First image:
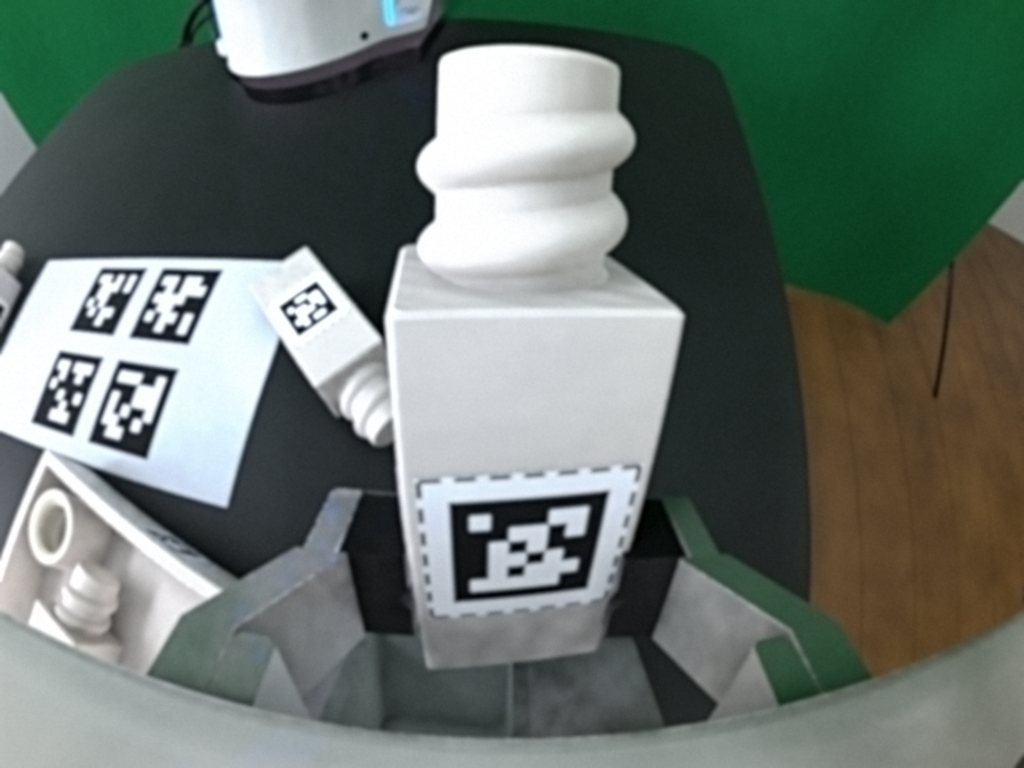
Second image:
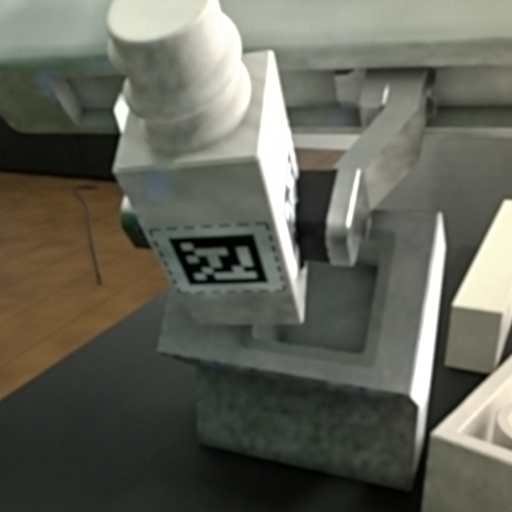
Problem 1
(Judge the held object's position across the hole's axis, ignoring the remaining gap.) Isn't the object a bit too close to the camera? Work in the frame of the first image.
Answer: No
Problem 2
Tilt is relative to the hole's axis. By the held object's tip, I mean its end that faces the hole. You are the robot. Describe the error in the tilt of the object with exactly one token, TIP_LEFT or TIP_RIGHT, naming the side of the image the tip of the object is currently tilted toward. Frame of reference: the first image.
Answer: TIP_RIGHT
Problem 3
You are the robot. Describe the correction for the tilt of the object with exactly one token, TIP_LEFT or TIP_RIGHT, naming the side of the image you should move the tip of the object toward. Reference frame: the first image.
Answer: TIP_LEFT
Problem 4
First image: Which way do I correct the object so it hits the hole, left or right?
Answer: left
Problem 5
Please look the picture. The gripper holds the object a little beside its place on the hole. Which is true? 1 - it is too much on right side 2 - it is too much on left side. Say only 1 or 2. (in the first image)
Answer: 1
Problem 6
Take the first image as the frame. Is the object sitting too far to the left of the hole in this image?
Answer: No
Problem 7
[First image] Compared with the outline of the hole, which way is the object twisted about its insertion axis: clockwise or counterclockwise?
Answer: It's twisted counterclockwise.
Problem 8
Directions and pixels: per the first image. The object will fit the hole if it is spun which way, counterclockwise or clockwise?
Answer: clockwise
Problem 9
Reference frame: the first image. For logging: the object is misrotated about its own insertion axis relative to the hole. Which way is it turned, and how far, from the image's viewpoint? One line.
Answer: counterclockwise 10 degrees
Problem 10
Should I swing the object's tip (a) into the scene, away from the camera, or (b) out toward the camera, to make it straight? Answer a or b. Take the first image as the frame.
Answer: b
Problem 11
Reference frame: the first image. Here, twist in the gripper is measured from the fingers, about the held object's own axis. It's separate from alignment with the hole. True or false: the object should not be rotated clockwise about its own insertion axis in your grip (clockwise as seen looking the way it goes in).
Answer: False
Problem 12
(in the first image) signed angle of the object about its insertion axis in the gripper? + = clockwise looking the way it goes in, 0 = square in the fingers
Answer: -8°
